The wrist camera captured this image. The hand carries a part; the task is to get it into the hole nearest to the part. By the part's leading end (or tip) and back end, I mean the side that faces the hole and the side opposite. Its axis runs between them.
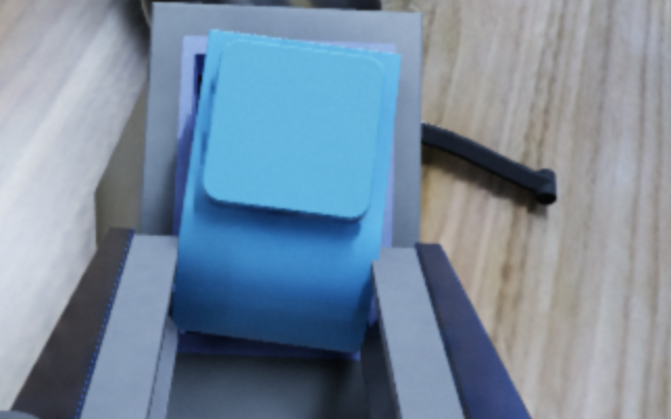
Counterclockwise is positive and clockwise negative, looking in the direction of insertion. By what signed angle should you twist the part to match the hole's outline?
+5.3°
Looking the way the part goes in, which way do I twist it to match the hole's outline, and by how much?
Counterclockwise, 5.3°
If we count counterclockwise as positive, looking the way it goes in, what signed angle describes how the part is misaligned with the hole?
-5.3°
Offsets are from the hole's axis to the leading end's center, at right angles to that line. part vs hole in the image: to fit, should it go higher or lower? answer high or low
high
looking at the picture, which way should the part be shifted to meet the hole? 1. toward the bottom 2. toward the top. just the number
2
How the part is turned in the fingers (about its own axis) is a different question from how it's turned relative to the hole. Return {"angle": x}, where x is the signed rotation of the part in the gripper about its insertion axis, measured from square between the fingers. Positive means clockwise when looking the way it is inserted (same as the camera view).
{"angle": 4.9}
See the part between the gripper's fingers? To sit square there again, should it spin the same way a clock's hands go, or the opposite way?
It should spin the opposite way to a clock's hands, by 4.9°.
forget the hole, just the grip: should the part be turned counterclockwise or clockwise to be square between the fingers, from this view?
counterclockwise
